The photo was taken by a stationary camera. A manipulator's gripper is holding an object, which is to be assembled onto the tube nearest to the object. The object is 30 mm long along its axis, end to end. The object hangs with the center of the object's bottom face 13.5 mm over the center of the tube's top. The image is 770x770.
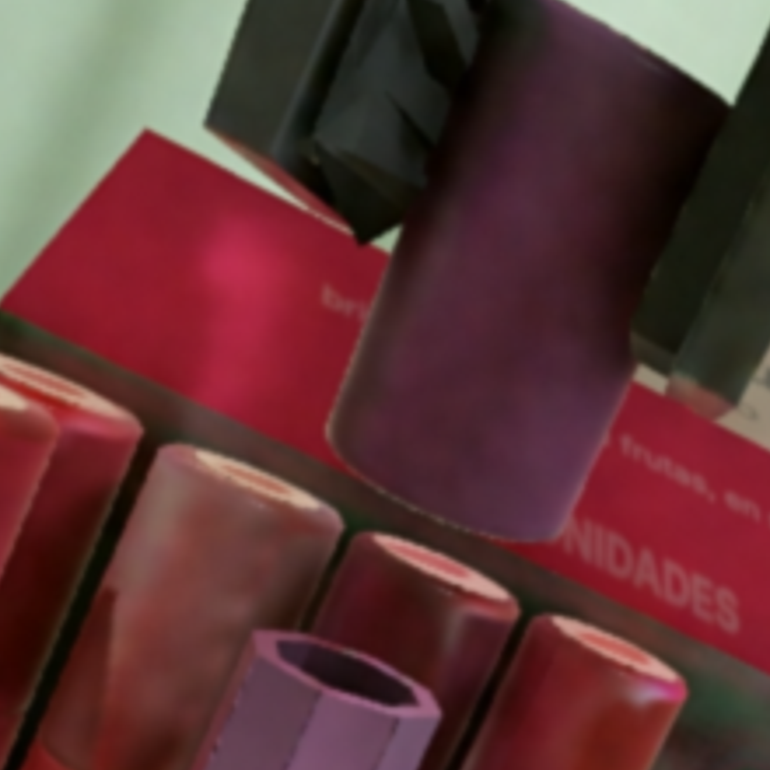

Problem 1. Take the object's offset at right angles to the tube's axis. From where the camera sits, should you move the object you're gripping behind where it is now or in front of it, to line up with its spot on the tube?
In front

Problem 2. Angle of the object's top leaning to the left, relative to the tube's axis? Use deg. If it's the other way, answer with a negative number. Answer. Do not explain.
1.8

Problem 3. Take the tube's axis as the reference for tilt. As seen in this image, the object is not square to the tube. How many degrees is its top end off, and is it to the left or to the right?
1.8 degrees, to the left

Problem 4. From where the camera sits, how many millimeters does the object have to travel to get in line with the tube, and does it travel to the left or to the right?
0.6 mm, to the left

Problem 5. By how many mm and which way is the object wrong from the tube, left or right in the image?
0.6 mm right

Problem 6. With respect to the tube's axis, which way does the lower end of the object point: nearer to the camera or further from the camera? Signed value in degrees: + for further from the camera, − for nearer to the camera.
12.6
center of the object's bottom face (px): x=447, y=483
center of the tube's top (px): x=349, y=673
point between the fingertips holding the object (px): x=509, y=283
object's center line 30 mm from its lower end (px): x=628, y=50
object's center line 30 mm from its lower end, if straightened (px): x=634, y=74
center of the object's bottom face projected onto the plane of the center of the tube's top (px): x=368, y=656
